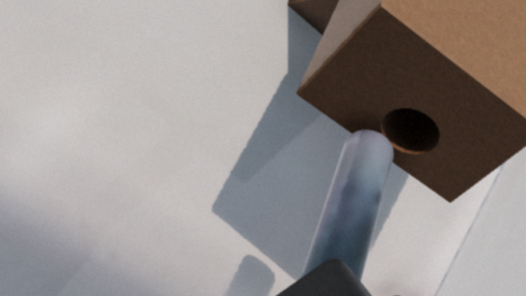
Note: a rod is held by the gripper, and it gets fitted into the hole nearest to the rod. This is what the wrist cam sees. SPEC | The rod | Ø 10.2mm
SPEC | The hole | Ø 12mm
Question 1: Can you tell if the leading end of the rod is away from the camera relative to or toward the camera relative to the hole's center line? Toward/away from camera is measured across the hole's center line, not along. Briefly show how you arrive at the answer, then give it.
Leading end at [370, 147], hole at [410, 131]
Gap along the axis ≈ 2.4 mm
Pushed straight in, it lands at [372, 139]
Its miss has a component of 20.3 px away from the camera
Scale that way ≈ 3.57 px/mm
Offset = 20.3 / 3.57 = 5.7 mm
Answer: away
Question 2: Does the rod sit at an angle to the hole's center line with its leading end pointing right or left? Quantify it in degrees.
left, 2 degrees
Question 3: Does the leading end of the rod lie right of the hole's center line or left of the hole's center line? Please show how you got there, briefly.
Leading end at [370, 147], hole at [410, 131]
Gap along the axis ≈ 2.4 mm
Pushed straight in, it lands at [372, 139]
Its miss has a component of 32.5 px left
Scale that way ≈ 4.95 px/mm
Offset = 32.5 / 4.95 = 6.6 mm
Answer: left
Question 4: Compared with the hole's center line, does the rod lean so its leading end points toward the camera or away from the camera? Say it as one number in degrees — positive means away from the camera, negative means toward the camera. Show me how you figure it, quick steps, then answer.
If it were straight, the rod would be seen about 45° from end-on
It's seen about 40° from end-on
Its rear end leans 45 - 40 = 5° toward the camera, so its leading end points away from the camera
Answer: 5
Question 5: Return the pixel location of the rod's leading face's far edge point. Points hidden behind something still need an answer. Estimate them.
[364, 166]
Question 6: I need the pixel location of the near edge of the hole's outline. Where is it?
[418, 110]
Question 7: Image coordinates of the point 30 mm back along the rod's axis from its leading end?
[339, 249]
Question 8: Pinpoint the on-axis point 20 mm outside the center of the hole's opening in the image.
[386, 202]
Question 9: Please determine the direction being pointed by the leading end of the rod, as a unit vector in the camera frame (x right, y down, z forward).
[0.14, -0.69, 0.71]
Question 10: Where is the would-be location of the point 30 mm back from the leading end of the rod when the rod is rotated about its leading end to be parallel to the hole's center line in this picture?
[329, 257]
